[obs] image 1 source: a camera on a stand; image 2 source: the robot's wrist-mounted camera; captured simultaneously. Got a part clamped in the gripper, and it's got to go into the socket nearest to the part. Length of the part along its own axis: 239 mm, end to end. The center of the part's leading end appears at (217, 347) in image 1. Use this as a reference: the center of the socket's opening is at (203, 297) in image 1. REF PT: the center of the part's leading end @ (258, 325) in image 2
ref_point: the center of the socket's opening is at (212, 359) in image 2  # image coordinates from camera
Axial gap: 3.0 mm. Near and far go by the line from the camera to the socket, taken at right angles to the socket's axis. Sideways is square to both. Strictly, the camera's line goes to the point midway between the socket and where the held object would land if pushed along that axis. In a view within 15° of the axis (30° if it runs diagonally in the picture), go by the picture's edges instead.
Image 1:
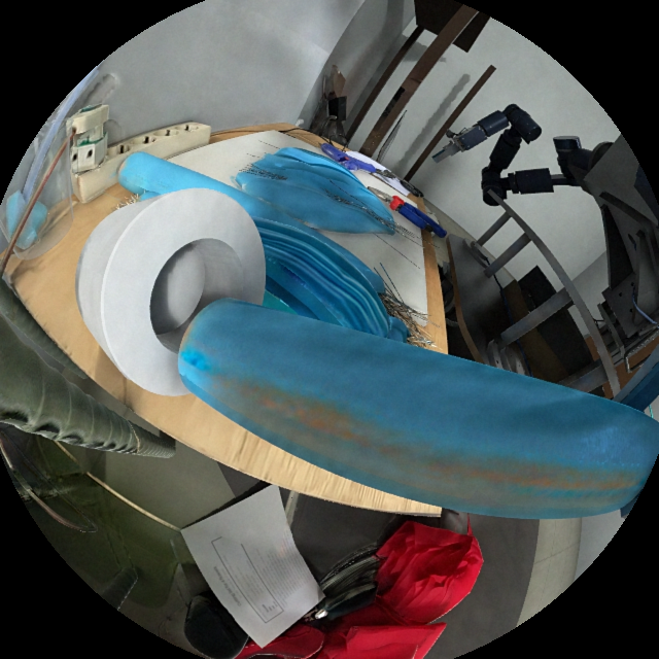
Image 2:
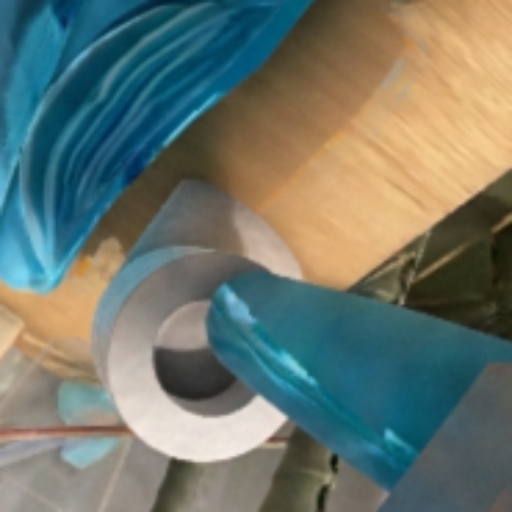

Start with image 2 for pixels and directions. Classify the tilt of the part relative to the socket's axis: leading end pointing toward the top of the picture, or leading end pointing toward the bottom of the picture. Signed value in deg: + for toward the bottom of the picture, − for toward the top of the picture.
-1
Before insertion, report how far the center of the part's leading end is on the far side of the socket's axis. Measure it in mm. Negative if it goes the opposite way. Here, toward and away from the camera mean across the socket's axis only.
8
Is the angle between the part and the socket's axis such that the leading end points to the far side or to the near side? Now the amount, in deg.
1 degree to the far side
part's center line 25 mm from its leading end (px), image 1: (273, 370)
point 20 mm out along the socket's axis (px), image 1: (246, 311)
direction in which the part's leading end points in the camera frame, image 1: [-0.91, -0.25, 0.33]
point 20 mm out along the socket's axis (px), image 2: (229, 371)
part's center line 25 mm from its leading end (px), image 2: (283, 338)
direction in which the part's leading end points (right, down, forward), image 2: [-0.46, -0.21, 0.86]
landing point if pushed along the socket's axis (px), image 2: (255, 324)
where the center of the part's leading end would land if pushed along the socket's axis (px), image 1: (212, 344)
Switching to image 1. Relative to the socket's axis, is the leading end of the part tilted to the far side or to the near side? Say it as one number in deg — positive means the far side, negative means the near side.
1
